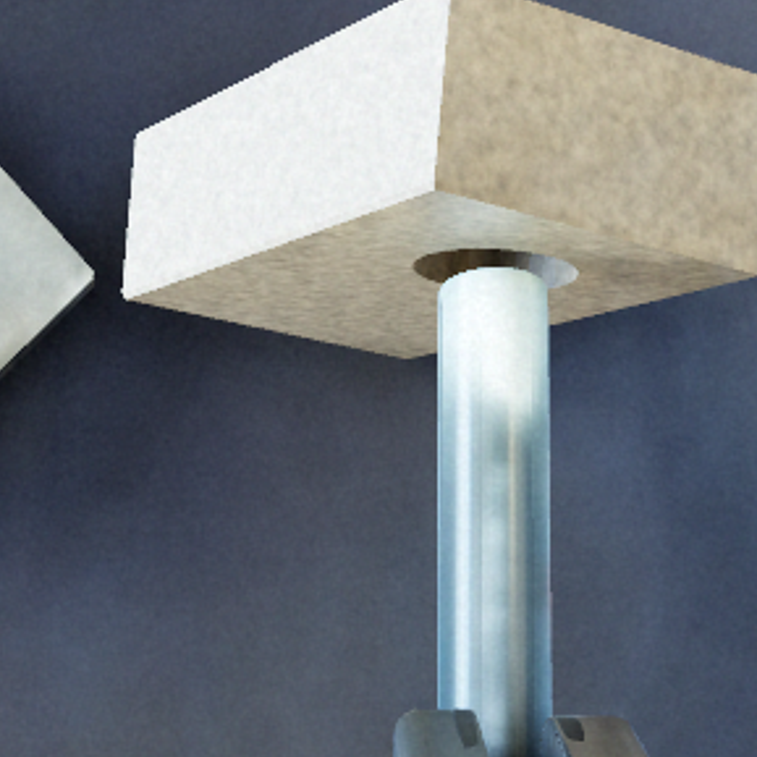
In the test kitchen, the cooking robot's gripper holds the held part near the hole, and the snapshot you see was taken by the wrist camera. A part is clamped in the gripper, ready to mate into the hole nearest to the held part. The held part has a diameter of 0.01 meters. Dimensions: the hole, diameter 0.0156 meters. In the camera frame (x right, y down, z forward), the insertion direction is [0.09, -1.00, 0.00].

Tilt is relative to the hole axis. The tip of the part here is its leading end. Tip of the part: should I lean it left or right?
Right.

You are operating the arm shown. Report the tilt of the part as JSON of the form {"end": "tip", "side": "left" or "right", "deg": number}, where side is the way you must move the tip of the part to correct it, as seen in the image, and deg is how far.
{"end": "tip", "side": "right", "deg": 5}

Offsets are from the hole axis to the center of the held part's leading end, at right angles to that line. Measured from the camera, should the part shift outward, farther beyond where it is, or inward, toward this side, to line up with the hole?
Outward

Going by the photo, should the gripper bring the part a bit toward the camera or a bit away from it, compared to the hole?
A bit away from the camera, 5 mm.

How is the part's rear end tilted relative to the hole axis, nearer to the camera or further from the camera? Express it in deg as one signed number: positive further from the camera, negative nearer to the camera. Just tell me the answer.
-10
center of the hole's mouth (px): [494, 270]
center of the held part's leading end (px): [492, 288]
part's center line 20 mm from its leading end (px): [493, 494]
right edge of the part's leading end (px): [547, 287]
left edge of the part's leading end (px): [438, 289]
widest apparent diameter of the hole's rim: 165 px
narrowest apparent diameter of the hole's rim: 42 px
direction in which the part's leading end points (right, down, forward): [0.03, -0.98, 0.19]
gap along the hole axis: 3 mm
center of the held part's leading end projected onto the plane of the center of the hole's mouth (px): [495, 256]
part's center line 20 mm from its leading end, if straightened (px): [474, 502]
